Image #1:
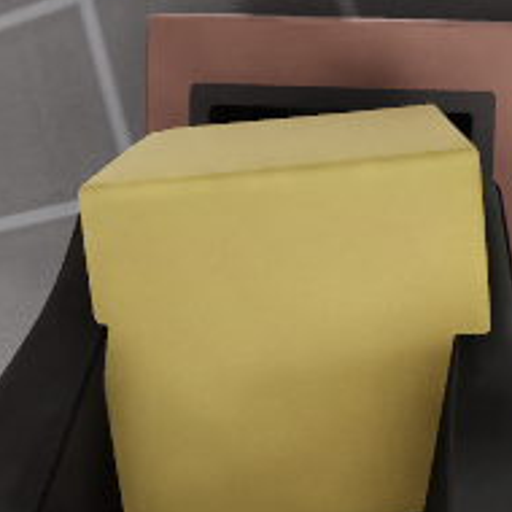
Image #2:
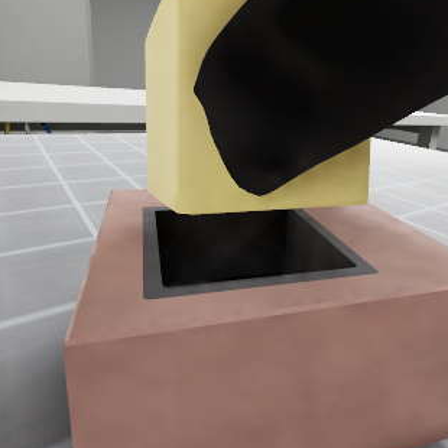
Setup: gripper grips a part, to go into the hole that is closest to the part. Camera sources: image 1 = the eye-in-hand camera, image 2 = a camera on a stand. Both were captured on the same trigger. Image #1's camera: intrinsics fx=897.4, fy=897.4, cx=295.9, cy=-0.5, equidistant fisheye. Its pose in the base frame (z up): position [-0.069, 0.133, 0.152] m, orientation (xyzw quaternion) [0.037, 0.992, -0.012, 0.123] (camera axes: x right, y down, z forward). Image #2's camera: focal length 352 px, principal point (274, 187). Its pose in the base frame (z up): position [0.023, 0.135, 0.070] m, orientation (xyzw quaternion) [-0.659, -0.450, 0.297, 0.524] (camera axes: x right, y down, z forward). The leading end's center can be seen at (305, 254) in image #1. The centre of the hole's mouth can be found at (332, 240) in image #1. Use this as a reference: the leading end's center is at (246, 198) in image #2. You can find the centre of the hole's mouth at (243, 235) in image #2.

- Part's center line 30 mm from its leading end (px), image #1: (292, 343)
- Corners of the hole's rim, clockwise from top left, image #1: (208, 100), (474, 113), (458, 375), (205, 348)
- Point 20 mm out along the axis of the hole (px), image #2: (248, 143)
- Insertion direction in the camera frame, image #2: [-0.08, 0.96, 0.27]
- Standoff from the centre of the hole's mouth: 8.9 mm
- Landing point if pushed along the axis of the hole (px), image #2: (243, 238)
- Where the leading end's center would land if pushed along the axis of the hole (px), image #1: (320, 237)
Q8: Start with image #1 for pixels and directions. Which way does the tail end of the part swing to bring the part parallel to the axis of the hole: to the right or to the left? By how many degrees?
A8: Left, 11.6 degrees
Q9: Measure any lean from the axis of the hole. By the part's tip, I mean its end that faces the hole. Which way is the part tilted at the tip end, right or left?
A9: Left
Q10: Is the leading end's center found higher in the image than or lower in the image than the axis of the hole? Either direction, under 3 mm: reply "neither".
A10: neither
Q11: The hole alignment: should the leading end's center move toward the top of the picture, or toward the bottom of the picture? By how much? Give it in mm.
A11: Down, 0.4 mm
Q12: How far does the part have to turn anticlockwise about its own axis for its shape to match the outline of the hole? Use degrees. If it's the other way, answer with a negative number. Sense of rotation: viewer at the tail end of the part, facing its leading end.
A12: -6.3
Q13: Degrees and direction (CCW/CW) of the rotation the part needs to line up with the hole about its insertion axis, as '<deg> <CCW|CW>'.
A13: 6.3 CW
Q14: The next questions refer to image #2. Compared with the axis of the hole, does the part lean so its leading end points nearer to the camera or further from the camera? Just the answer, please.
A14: Nearer
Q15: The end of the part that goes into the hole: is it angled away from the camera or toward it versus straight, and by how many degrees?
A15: Toward the camera, 11.2°
